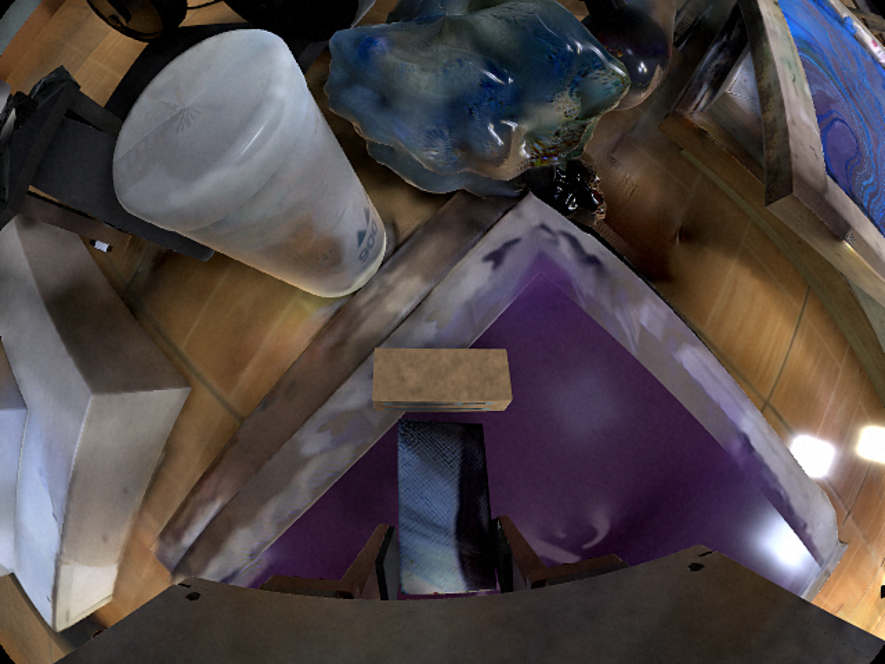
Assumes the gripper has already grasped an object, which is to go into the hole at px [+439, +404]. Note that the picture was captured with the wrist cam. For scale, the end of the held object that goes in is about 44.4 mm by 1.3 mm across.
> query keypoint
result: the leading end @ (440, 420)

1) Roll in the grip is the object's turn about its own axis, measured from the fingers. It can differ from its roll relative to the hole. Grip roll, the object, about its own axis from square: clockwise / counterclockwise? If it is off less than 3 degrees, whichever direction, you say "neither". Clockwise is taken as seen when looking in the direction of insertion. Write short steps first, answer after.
Across its leading end, its midline runs from (397, 418) to (482, 422)
Square in the fingers, that would run from (398, 423) to (483, 417)
So it's rolled about 11° clockwise
Answer: Clockwise
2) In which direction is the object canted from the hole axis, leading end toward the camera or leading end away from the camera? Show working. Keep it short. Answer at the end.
If it were straight, the object would be seen about 73° from end-on
It's seen about 59° from end-on
Its rear end leans 73 - 59 = 14° toward the camera, so its leading end points away from the camera
Answer: Away
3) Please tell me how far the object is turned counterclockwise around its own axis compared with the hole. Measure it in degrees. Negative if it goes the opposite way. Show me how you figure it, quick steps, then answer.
Across its leading end, its midline runs from (397, 418) to (482, 422)
Matched to the hole, that would run from (397, 420) to (482, 420)
So it's rolled about 4° clockwise
Answer: -4
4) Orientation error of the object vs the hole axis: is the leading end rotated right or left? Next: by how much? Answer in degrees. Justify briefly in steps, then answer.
Leading end at (440, 420)
50 mm back along its center line: (445, 514)
If it were straight, that would be at (444, 518)
The difference has a component of 1.3 px right
At about 2.16 px/mm, that's 1.3 / 2.16 = 0.6 mm
Its rear end leans asin(0.6 / 50) = 1° that way, so its leading end points left
Answer: Left, 1 degree
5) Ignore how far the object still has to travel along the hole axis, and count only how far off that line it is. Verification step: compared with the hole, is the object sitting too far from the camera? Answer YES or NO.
YES
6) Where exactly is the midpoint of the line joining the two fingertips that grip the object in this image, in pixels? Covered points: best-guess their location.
(445, 548)
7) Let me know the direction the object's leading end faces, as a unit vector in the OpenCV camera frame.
[-0.05, -0.71, 0.70]
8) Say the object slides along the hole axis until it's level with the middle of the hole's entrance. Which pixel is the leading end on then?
(440, 414)
